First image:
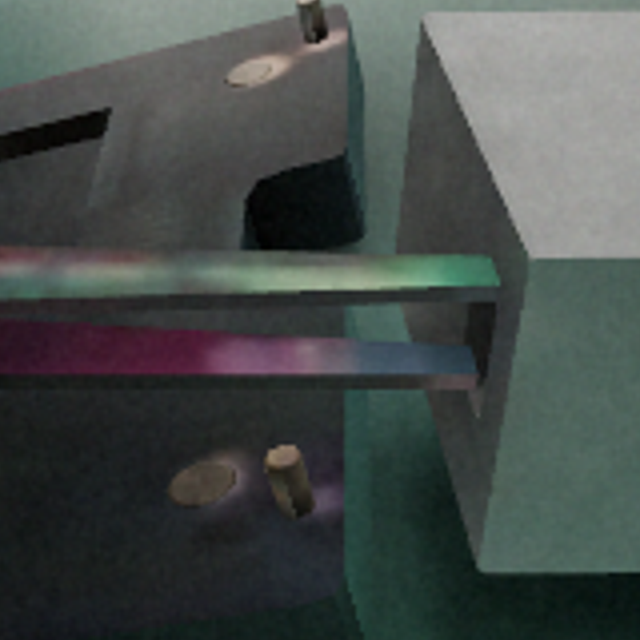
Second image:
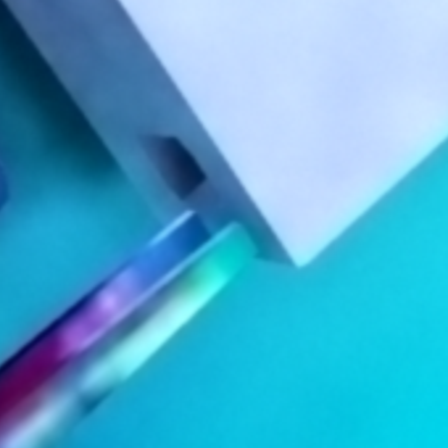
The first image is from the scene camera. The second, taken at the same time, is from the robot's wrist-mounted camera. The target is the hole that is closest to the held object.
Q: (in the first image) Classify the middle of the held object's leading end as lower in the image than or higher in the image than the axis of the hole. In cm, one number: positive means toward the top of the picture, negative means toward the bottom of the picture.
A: 0.08
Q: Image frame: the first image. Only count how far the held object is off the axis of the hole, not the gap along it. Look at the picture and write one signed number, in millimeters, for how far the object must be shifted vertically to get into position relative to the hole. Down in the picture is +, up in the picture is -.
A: +0.8 mm
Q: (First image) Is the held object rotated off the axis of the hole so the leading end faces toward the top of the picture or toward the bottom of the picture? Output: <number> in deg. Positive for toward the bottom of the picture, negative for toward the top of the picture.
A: 1
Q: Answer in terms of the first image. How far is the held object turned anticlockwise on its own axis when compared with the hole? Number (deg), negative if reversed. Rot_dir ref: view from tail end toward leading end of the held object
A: -6
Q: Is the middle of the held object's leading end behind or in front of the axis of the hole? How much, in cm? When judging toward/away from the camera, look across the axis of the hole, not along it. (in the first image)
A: 0.65 cm in front
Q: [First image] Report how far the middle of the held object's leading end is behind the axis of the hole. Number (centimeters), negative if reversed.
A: -0.65
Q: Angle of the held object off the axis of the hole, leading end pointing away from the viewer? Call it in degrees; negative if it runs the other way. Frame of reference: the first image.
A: 1
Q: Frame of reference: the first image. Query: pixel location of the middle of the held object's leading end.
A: [484, 324]
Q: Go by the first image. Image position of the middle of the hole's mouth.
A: [478, 336]
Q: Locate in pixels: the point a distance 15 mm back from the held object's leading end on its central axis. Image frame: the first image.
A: [251, 322]
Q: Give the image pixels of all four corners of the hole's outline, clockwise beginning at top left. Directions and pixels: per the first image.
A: [477, 247], [498, 300], [478, 425], [459, 369]
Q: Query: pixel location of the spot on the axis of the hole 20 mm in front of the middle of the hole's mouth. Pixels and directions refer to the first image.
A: [186, 338]
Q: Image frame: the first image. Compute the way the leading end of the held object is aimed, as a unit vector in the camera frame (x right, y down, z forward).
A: [1.00, 0.00, 0.03]
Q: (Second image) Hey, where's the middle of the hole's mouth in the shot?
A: [178, 170]
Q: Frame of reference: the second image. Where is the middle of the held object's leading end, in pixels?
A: [223, 229]
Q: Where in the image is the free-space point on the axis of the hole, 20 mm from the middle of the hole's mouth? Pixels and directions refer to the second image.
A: [6, 322]
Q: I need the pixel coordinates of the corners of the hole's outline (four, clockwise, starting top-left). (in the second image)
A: [131, 133], [179, 137], [228, 208], [178, 200]
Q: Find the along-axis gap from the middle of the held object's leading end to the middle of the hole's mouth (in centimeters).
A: 0.11
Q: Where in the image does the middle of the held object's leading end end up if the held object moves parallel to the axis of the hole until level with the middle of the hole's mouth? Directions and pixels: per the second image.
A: [232, 221]
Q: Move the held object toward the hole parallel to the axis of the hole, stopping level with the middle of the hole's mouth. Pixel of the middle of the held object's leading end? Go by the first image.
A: [501, 324]
